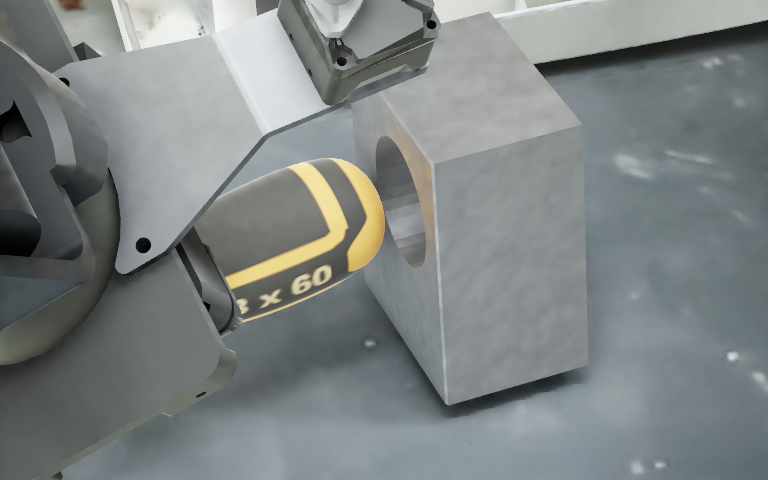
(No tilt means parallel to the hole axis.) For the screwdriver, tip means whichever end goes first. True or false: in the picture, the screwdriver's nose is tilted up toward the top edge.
True
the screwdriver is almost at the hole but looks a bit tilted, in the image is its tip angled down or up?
its tip is angled up.
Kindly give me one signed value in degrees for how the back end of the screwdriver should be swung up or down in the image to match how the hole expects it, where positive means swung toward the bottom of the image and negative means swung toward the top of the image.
-8°
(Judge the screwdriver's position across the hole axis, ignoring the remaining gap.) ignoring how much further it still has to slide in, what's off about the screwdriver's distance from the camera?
it's too far
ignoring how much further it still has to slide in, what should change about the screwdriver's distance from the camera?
make it closer
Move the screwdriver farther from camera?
No
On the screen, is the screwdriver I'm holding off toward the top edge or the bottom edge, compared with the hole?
top
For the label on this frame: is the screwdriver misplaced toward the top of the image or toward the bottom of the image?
Top
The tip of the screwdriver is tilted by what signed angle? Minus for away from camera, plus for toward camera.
-3°
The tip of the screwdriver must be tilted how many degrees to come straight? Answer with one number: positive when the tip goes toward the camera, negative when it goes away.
+3°
